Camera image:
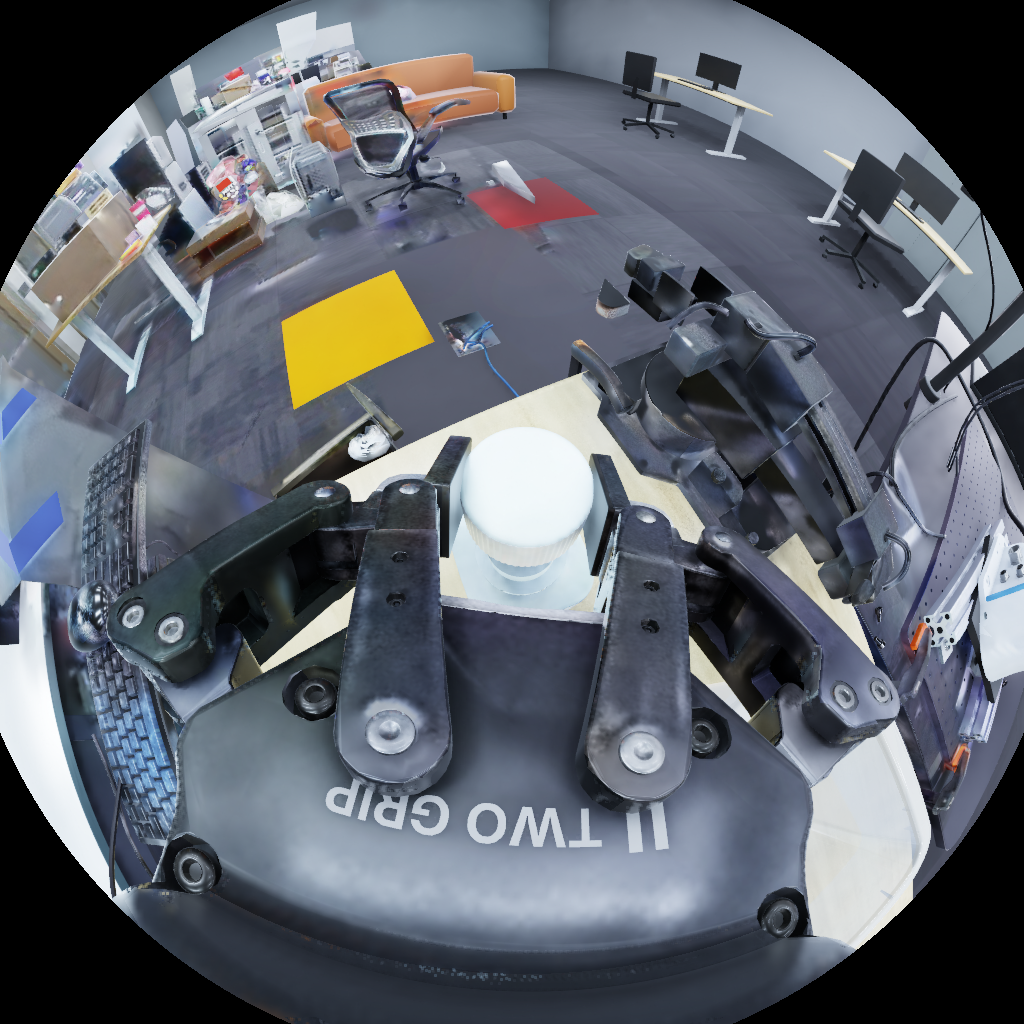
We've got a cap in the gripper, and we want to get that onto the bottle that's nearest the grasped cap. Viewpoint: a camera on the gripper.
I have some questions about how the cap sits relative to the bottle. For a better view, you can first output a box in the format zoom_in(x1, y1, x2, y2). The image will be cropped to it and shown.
zoom_in(440, 420, 620, 600)
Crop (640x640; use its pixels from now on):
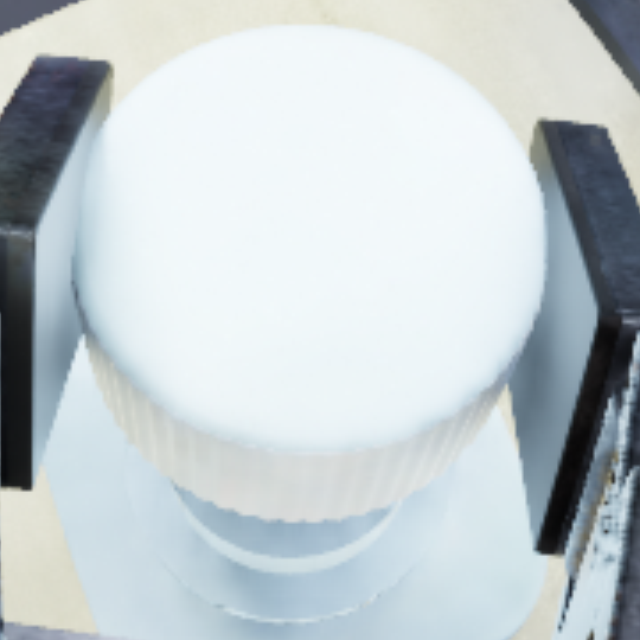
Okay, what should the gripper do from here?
Tilt the cap's back end 3.7° closer to the camera, pivoting on its bottom. Move the cap 0.5 mm left and 5.8 mm closer to the camera. Then guide it straight on.
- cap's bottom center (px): [299, 316]
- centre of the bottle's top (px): [290, 429]
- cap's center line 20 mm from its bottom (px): [310, 219]
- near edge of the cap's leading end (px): [292, 524]
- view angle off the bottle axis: 14.7°
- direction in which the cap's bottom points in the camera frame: [-0.02, 0.38, 0.92]
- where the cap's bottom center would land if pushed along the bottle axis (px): [297, 378]
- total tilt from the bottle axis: 4.0°
